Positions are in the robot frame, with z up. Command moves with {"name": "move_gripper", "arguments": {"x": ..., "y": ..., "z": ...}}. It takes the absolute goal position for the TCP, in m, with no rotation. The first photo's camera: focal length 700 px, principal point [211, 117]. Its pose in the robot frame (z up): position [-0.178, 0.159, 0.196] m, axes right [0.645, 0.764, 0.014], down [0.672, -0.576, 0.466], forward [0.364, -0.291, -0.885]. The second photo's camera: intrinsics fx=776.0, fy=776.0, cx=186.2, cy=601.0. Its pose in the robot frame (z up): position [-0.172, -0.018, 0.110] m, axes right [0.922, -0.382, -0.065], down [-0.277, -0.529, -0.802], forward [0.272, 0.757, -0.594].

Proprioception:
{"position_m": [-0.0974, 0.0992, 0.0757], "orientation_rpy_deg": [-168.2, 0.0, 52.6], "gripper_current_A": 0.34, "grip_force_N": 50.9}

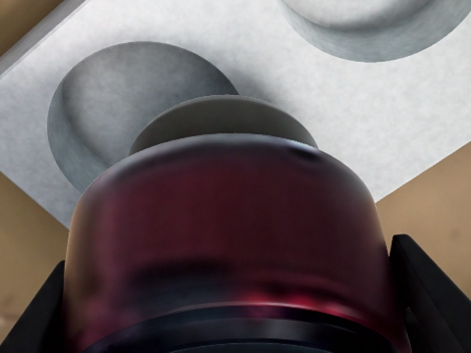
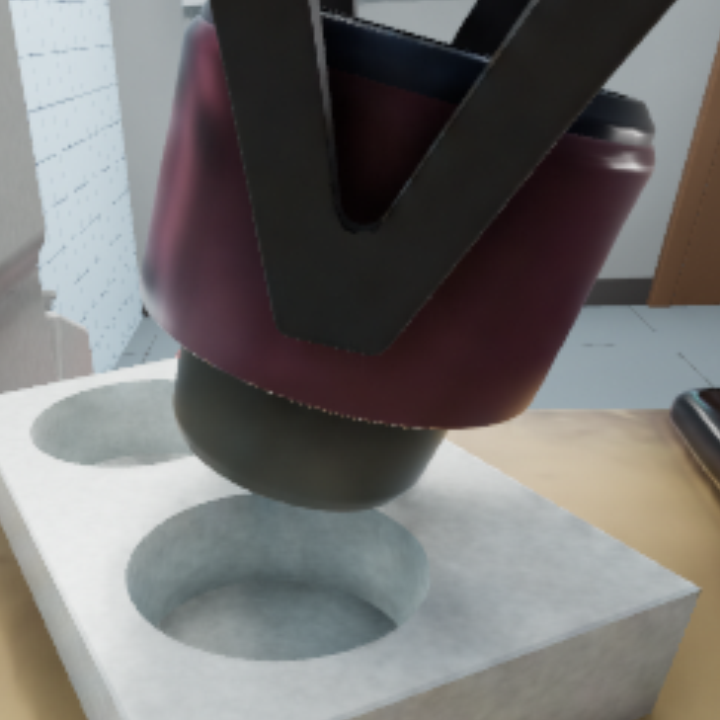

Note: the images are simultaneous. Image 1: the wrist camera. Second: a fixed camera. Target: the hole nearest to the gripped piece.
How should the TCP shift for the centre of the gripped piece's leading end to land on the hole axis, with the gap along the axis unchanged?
{"name": "move_gripper", "arguments": {"x": -0.1094, "y": 0.0835, "z": 0.0757}}
